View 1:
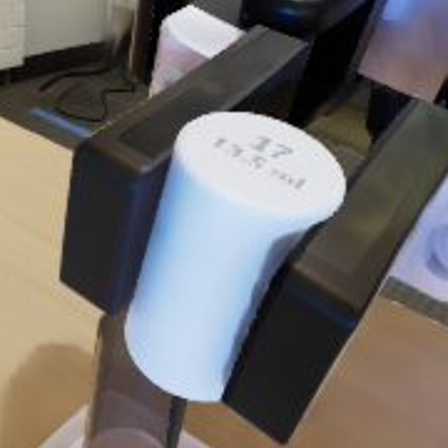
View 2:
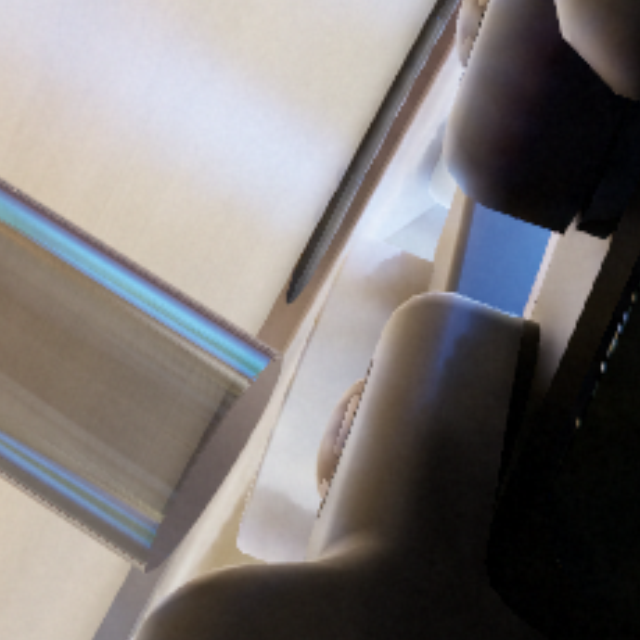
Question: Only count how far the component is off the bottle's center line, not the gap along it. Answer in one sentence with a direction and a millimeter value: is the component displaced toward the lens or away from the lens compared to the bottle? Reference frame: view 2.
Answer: It is displaced 2.8 mm toward the lens.
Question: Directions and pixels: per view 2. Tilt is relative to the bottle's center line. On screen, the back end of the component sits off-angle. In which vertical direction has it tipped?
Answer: Up
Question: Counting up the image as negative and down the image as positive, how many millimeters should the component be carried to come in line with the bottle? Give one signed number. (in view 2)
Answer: +5.5 mm
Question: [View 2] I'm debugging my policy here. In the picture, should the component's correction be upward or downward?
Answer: Downward
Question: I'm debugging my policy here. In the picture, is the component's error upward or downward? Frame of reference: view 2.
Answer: Upward
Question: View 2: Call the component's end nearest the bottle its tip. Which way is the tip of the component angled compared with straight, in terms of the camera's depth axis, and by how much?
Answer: Toward the camera, 2°
